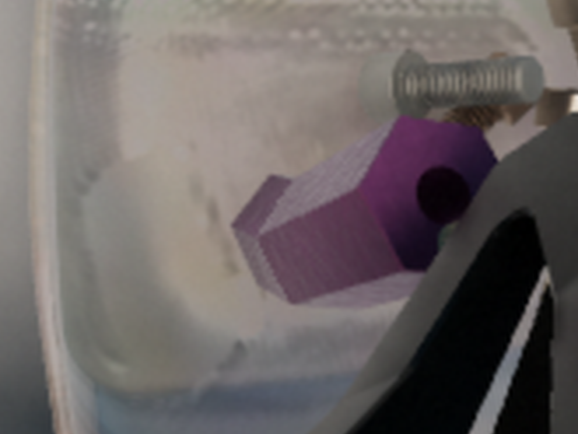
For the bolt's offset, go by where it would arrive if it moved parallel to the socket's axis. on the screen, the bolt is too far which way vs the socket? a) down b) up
a

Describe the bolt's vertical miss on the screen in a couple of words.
Too far down

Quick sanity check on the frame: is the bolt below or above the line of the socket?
Below

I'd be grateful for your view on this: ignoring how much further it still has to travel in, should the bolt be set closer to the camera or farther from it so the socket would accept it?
farther
